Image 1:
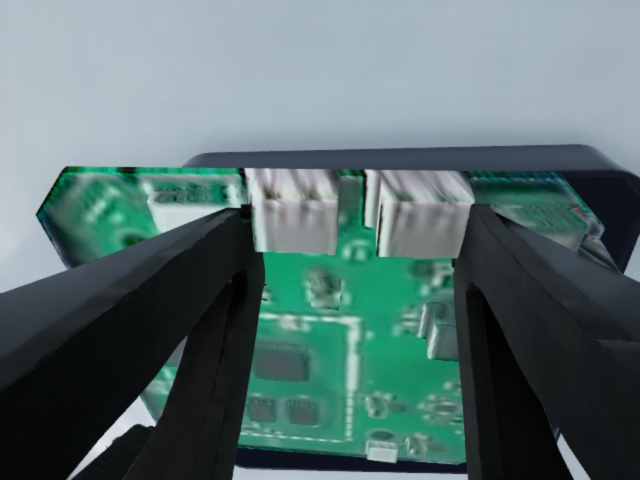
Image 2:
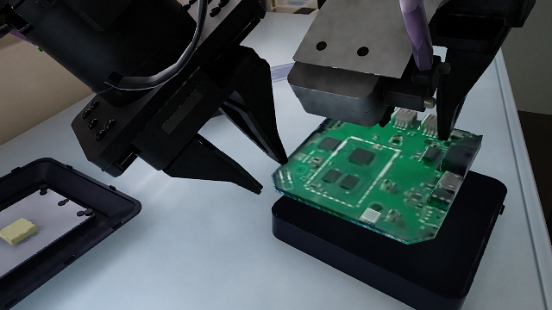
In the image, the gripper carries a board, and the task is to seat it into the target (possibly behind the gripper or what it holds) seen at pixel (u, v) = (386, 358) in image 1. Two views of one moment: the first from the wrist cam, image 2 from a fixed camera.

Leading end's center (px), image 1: (314, 353)
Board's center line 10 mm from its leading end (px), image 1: (309, 390)
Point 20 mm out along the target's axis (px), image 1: (392, 421)
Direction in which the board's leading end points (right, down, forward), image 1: [0.09, -0.64, 0.76]
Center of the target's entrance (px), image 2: (392, 197)
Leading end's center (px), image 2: (374, 161)
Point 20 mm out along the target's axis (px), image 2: (397, 170)
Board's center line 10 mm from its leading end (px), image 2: (375, 149)
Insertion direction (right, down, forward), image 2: [0.01, 0.83, 0.55]
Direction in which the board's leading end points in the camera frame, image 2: [0.14, 0.77, 0.62]
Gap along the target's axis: 11.1 mm
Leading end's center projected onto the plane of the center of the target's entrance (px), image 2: (372, 175)
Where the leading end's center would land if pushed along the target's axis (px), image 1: (316, 322)
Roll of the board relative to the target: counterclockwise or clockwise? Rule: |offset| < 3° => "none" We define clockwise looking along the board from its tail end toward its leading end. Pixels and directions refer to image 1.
none
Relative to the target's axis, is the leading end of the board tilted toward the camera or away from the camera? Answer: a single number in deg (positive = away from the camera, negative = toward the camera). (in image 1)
-9
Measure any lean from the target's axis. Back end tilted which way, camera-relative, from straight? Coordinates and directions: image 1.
Away from the camera.
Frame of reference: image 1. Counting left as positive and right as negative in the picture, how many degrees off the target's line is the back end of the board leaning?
3°
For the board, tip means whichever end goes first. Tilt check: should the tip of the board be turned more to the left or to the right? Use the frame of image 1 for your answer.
left
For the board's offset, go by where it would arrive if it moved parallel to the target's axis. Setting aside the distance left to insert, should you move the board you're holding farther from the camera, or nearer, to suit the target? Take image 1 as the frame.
Farther
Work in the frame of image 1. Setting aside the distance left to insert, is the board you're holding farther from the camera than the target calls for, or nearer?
Nearer
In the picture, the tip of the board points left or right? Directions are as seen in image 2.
right
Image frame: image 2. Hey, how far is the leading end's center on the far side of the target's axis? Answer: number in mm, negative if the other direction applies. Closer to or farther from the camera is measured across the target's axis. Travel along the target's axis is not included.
18.5
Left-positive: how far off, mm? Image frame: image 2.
13.9 mm
